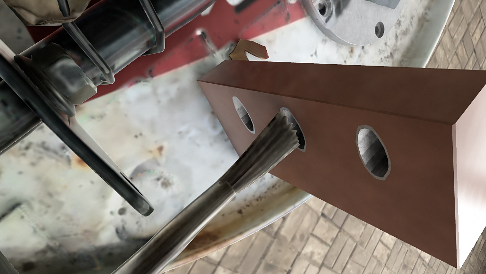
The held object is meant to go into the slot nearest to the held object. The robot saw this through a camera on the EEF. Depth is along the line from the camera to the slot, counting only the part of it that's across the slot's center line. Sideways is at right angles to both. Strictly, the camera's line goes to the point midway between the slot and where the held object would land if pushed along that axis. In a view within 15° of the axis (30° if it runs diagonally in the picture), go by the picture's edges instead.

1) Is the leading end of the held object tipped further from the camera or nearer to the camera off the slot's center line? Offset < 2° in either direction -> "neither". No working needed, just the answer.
neither

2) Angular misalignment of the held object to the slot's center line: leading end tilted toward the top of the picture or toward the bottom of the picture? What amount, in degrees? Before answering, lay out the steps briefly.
Leading end at (291, 127)
50 mm back along its center line: (178, 227)
If it were straight, that would be at (179, 228)
The difference has a component of 1.9 px toward the top of the picture
At about 3.41 px/mm, that's 1.9 / 3.41 = 0.6 mm
Its tail end leans asin(0.6 / 50) = 1° that way, so its leading end points toward the bottom of the picture
=> Down, 1°

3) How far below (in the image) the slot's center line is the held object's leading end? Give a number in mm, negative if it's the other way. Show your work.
Leading end at (291, 127), slot at (293, 130)
Gap along the axis ≈ 1.9 mm
Pushed straight in, it lands at (294, 124)
Its miss has a component of 4.2 px toward the top of the picture
Scale that way ≈ 2.77 px/mm
Offset = 4.2 / 2.77 = 1.5 mm
=> -1.5

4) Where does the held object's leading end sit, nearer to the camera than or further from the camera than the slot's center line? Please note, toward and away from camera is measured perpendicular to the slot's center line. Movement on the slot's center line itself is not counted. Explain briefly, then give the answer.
Leading end at (291, 127), slot at (293, 130)
Gap along the axis ≈ 1.9 mm
Pushed straight in, it lands at (294, 124)
Its miss has a component of 5.0 px nearer to the camera
Scale that way ≈ 1.35 px/mm
Offset = 5.0 / 1.35 = 3.7 mm
=> Nearer
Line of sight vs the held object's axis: 61°
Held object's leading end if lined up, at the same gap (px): (290, 133)
